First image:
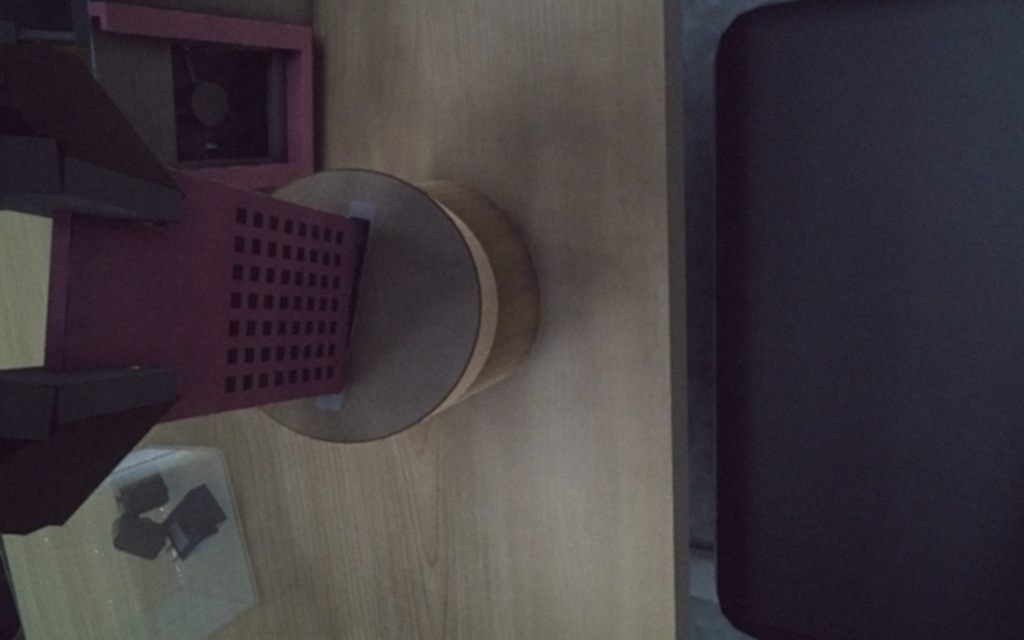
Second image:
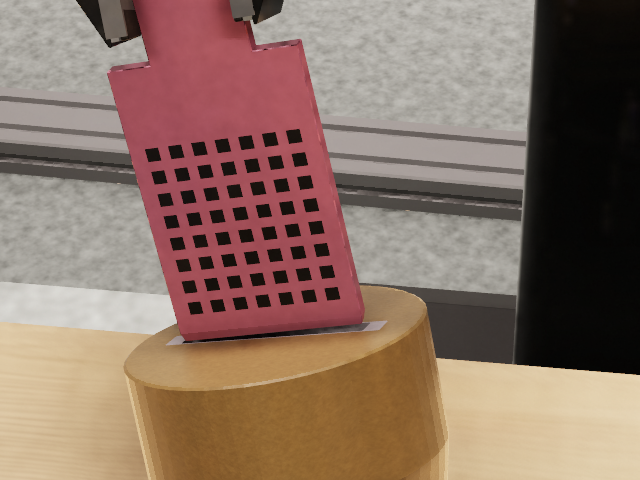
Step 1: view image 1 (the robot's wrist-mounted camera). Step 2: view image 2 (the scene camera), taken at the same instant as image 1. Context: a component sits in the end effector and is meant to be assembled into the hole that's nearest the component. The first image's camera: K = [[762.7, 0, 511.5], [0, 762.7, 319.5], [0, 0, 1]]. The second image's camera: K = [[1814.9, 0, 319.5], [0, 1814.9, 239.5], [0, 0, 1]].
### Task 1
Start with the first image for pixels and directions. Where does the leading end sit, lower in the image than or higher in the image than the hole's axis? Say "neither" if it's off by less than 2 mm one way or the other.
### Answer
neither
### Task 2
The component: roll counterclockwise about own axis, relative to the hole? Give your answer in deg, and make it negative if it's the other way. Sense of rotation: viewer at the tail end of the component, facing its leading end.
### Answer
6
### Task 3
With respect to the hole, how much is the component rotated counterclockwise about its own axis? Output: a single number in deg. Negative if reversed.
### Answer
6
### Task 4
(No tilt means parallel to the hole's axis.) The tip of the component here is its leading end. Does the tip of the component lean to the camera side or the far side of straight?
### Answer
It leans to the camera side, by 10°.
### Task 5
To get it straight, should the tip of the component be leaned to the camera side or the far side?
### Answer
Lean it 10° to the far side.
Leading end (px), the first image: (344, 305)
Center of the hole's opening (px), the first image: (345, 305)
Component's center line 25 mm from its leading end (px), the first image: (303, 303)
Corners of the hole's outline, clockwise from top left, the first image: (350, 216), (371, 219), (340, 395), (319, 391)
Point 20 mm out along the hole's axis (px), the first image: (323, 304)
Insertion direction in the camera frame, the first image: [0.11, 0.00, 0.99]
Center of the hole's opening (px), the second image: (274, 333)
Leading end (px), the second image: (273, 330)
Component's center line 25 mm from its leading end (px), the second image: (254, 254)
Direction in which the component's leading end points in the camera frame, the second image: [0.22, 0.90, 0.38]
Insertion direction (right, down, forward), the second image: [0.19, 0.95, 0.23]
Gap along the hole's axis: 0.8 mm
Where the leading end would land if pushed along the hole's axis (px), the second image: (274, 333)
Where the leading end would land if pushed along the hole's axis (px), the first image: (345, 305)
